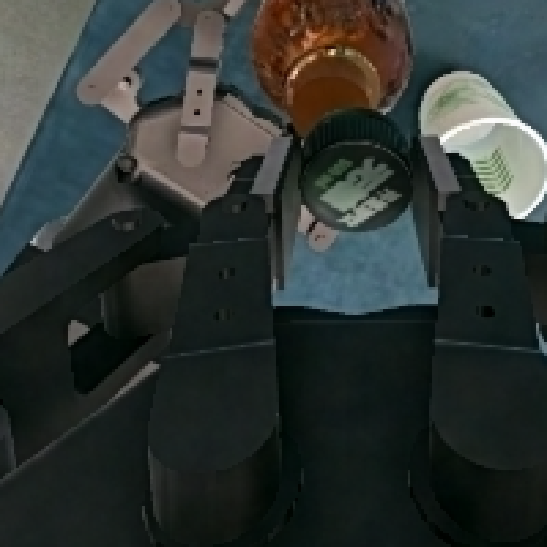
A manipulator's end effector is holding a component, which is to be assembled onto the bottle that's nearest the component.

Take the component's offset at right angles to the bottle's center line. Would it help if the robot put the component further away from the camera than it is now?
No
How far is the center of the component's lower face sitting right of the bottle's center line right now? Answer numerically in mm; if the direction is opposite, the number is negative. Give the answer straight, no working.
+7.7
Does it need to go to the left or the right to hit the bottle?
left
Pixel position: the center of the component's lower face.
x=355, y=153
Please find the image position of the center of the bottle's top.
x=330, y=113
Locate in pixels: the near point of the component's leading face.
x=357, y=106
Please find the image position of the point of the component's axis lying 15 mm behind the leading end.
x=355, y=186
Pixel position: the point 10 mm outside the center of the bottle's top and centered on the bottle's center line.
x=329, y=129
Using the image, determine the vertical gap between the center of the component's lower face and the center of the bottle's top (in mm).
15.8 mm
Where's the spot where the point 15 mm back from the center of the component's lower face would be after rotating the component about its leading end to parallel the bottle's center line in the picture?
x=355, y=184
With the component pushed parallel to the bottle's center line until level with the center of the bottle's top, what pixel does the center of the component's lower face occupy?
x=355, y=126
